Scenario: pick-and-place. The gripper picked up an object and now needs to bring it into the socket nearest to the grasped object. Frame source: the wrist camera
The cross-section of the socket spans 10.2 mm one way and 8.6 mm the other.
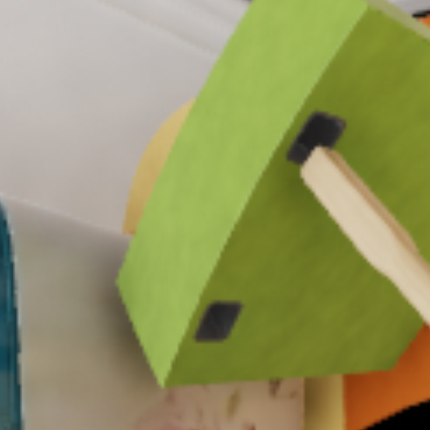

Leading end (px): [316, 160]
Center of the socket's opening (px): [316, 140]
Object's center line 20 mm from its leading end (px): [369, 224]
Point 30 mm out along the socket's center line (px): [394, 233]
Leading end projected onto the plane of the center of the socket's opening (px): [302, 143]

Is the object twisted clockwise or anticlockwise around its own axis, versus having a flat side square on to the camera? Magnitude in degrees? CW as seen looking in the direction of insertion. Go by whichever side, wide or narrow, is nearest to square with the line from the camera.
Can't tell exactly from this view: somewhere between 5.0° anticlockwise and 37.0° anticlockwise. I'd look again from closer, or from another side.

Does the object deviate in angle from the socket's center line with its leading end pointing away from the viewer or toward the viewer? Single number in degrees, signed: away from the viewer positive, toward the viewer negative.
-0.4

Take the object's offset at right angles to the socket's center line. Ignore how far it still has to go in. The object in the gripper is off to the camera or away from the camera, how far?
To the camera, 1.9 mm.

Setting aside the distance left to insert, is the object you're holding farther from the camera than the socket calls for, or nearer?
Nearer

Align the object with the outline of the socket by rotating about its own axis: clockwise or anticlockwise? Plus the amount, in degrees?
Can't tell exactly from this view: somewhere between 17.0° clockwise and 15.0° anticlockwise. I'd look again from closer, or from another side.
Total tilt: 0.4°
